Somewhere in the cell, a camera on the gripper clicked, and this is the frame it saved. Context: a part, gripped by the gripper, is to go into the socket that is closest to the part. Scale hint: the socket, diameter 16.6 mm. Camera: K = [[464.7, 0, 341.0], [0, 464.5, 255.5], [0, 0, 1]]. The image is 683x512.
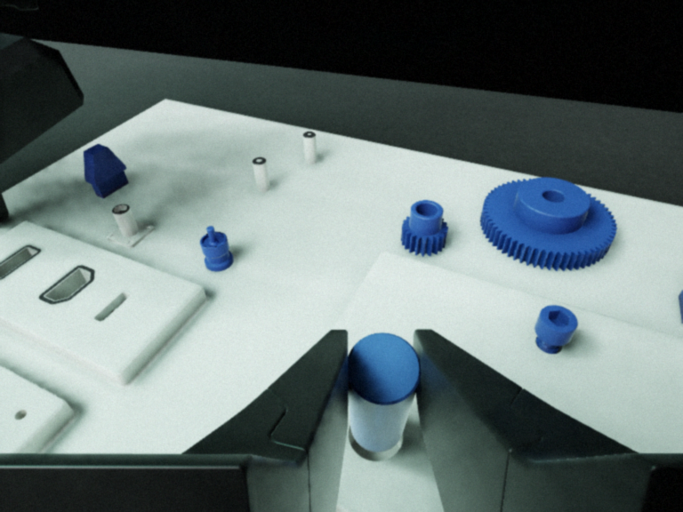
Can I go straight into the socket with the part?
Not yet. Tilt the part's rear end 14 deg to the far side, pivoting on its bottom. Move the part 2 mm to the far side. Then push it straight in.
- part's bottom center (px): (376, 424)
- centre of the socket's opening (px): (375, 434)
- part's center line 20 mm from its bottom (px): (379, 405)
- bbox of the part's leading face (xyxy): [350, 398, 403, 452]
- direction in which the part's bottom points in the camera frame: [0.03, 0.55, 0.83]
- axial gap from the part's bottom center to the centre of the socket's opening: 9 mm
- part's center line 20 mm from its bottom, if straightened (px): (378, 387)
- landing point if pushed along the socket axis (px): (376, 439)
